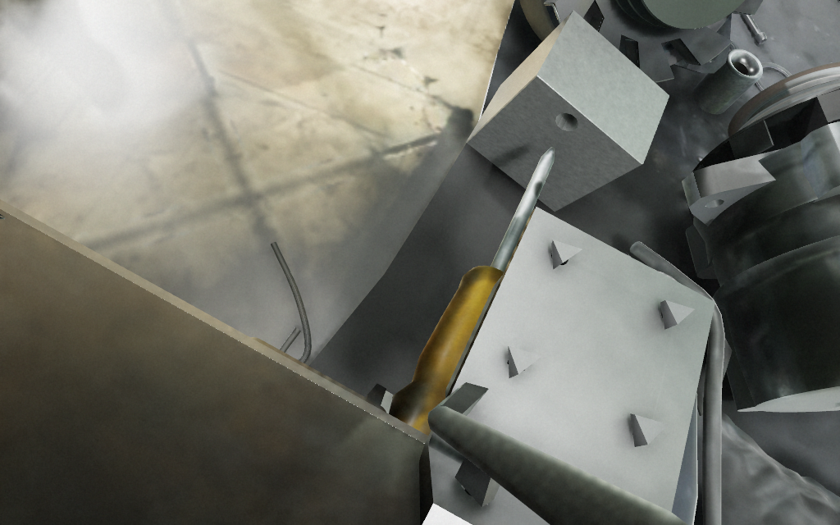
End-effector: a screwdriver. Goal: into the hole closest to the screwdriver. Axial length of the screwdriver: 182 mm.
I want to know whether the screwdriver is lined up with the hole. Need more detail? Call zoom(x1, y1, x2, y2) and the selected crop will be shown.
zoom(480, 70, 600, 190)
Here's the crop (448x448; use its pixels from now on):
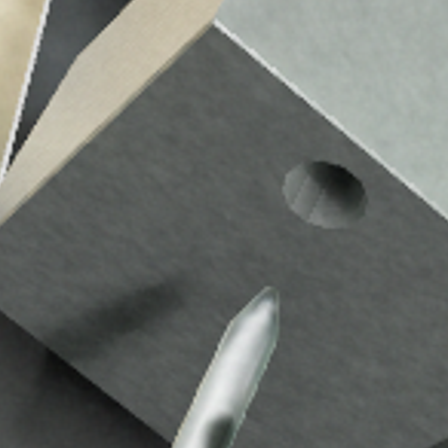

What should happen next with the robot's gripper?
Swing the screwdriver's rear end 9 degrees away from the camera, pivoting on its leading end. Shift the screwdriver 2.3 mm towards the camera. Then push it straight in.
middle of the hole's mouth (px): [324, 195]
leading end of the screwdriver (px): [271, 293]
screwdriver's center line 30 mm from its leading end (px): [203, 441]
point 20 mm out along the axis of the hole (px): [271, 300]
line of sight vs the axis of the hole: 45 degrees
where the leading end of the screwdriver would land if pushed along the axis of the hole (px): [315, 205]
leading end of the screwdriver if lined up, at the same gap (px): [280, 283]
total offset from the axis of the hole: 2.3 mm
